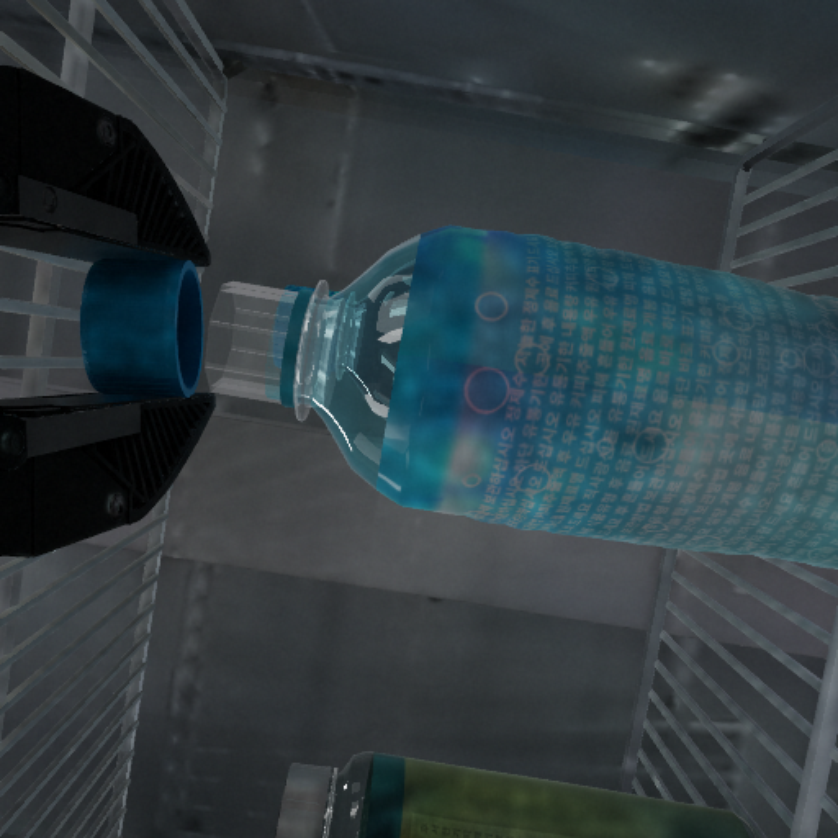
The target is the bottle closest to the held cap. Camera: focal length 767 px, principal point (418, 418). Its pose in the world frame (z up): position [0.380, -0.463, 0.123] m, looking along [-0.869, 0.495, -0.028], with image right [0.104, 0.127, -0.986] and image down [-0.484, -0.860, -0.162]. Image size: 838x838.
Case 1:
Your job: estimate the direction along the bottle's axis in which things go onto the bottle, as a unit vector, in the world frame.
[0.00, 0.00, -1.00]
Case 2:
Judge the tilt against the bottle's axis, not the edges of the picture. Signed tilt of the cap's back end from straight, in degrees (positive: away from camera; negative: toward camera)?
-4°
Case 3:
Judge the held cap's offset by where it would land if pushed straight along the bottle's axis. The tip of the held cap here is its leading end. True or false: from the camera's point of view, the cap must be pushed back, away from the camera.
False
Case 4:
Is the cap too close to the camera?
No.
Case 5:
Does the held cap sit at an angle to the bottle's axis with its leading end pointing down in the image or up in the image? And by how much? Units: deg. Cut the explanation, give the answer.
Up, 8 degrees
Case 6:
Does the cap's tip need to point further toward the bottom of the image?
Yes
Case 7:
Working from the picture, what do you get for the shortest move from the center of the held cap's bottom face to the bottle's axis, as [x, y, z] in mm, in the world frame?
[2.4, -1.9, 0.0]
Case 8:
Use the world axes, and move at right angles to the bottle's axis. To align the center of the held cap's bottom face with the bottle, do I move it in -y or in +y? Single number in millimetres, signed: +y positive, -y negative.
-1.9
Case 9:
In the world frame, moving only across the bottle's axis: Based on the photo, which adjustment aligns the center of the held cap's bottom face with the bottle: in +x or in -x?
+x
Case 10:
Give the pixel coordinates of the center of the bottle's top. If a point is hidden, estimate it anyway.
(221, 336)
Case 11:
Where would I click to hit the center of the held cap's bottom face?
(191, 329)
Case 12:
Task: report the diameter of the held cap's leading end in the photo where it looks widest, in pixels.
138 px
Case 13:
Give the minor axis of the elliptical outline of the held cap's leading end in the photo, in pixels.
28 px
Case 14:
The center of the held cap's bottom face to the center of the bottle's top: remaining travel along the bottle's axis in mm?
7.9 mm
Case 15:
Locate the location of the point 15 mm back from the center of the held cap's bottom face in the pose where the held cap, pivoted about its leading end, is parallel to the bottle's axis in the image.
(126, 319)
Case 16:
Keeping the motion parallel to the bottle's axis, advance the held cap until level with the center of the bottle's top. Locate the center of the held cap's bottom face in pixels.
(224, 335)
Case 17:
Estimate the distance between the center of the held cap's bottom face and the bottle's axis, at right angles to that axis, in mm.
3.1 mm
